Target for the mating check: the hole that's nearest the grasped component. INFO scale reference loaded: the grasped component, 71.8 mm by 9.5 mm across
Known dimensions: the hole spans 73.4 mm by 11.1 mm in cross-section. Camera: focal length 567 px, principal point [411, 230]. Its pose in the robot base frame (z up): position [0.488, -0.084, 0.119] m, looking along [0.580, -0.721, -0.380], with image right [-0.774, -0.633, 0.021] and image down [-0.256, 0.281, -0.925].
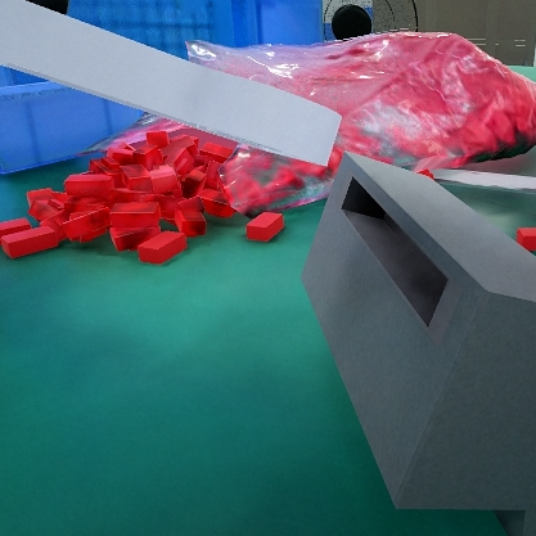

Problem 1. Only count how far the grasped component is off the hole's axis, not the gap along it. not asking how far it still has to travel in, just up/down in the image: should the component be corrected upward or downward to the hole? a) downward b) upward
a
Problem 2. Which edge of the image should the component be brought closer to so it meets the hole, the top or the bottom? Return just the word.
bottom
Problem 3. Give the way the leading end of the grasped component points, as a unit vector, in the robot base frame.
[-0.48, -0.79, -0.38]
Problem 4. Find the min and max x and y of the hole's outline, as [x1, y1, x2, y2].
[341, 176, 448, 327]
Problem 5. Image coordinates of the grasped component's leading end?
[299, 138]
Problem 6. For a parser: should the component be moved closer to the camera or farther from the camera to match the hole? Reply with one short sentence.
It should be moved farther from the camera.
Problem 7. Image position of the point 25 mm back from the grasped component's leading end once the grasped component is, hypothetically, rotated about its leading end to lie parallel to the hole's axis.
[186, 103]
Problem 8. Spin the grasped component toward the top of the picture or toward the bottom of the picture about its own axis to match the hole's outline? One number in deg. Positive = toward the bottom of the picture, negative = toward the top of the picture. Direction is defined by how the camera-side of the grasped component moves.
11.6
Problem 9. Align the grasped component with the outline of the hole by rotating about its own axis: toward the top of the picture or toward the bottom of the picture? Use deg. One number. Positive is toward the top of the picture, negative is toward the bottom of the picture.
-11.6
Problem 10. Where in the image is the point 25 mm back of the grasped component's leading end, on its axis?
[187, 100]
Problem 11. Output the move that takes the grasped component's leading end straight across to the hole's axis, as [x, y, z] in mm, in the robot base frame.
[1.4, 6.4, -16.3]
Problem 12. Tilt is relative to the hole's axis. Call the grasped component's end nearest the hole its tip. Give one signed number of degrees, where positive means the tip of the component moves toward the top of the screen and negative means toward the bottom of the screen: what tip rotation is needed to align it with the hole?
1.7
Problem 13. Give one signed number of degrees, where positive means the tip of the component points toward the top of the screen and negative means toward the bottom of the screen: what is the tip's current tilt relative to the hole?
-1.7
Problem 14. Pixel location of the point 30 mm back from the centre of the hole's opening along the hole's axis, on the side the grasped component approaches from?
[268, 207]
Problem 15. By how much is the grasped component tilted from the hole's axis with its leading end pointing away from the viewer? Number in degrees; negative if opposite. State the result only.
-0.4
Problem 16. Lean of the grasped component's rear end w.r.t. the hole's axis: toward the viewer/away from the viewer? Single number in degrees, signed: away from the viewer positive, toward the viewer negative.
0.4
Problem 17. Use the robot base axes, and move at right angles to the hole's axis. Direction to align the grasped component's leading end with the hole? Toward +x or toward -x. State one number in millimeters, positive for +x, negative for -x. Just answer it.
1.4
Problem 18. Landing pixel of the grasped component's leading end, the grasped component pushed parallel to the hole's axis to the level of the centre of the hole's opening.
[403, 170]
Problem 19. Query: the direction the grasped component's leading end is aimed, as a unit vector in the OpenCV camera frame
[0.86, 0.25, 0.44]
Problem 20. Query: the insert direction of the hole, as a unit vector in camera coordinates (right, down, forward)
[0.87, 0.22, 0.44]
